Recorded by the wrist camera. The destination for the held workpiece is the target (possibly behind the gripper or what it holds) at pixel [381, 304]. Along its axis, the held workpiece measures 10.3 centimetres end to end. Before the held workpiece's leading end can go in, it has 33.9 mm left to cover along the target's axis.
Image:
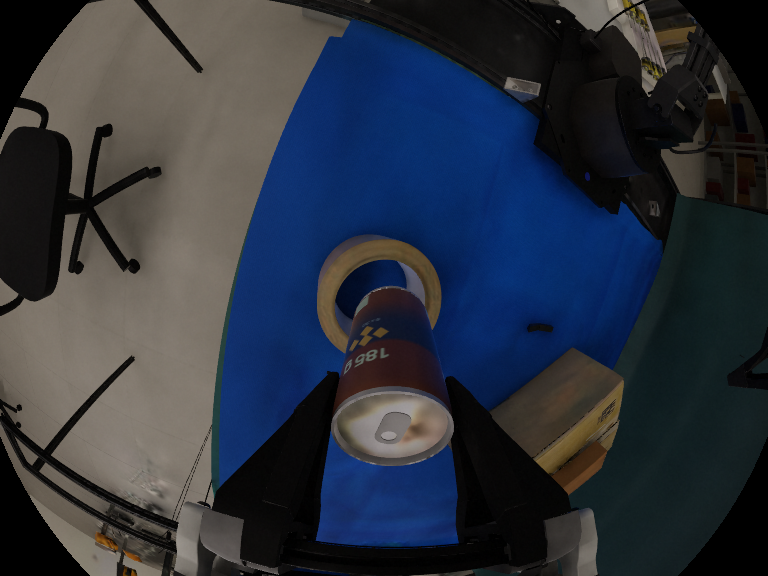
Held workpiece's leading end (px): [391, 318]
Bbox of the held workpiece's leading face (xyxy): [356, 285, 425, 347]
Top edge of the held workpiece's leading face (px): [391, 285]
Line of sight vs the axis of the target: 22°
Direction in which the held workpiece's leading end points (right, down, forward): [0.01, -0.38, 0.93]
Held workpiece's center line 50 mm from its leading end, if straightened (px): [412, 350]
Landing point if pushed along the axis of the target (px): [381, 303]
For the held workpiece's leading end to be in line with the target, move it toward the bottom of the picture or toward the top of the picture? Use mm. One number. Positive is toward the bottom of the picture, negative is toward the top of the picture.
1
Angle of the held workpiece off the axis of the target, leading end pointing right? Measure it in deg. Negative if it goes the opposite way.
13
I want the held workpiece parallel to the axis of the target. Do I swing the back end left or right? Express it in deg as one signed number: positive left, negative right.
-13
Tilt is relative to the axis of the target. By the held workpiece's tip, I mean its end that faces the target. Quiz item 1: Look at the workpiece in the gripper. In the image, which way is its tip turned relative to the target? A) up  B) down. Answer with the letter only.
A
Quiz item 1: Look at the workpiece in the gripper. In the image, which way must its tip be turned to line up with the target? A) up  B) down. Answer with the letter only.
B
